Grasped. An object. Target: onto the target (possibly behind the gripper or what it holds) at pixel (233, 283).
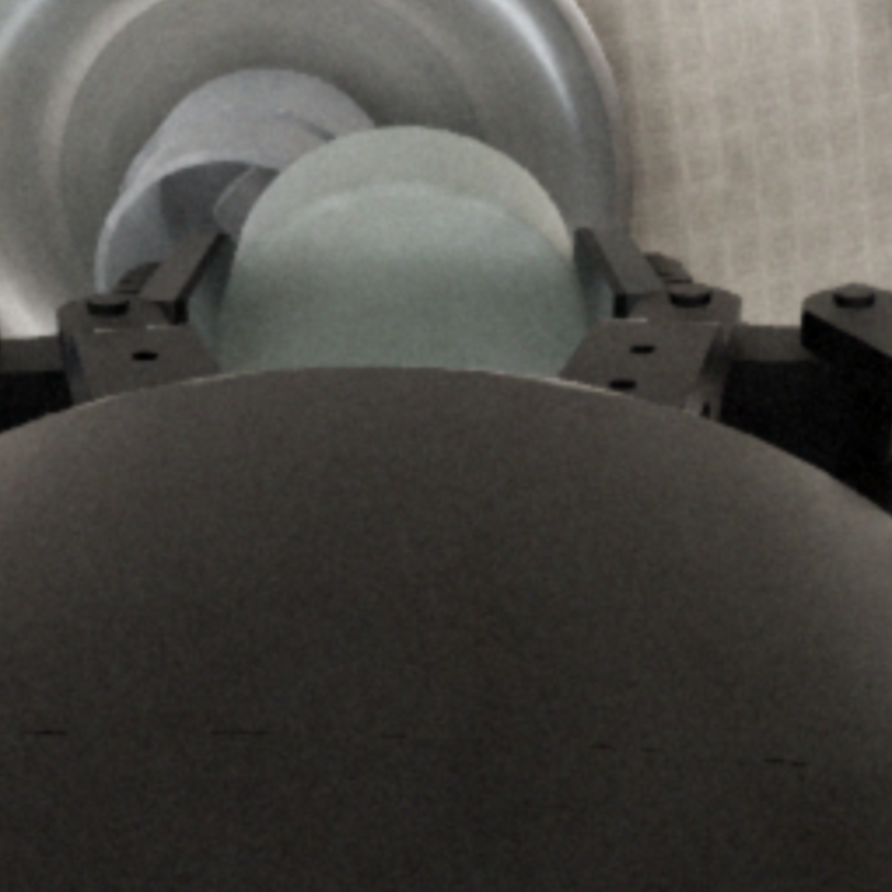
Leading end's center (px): (404, 280)
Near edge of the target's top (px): (259, 152)
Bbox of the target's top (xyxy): [95, 151, 374, 405]
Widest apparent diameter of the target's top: 285 px
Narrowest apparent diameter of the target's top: 253 px
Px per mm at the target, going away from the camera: 5.7
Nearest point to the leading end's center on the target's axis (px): (229, 293)
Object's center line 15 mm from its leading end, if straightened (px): (402, 318)
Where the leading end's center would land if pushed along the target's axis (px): (404, 271)

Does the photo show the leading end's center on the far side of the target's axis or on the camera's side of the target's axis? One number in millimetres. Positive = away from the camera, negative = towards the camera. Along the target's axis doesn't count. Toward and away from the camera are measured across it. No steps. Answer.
-8.2

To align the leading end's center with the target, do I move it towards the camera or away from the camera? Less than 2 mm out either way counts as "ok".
Away

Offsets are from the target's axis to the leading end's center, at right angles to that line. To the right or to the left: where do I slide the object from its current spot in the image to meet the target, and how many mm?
To the left, 25.7 mm

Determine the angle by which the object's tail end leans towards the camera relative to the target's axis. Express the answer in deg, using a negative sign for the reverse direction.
-6.0

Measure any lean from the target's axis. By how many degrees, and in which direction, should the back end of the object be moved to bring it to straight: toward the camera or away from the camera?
6.0°, toward the camera
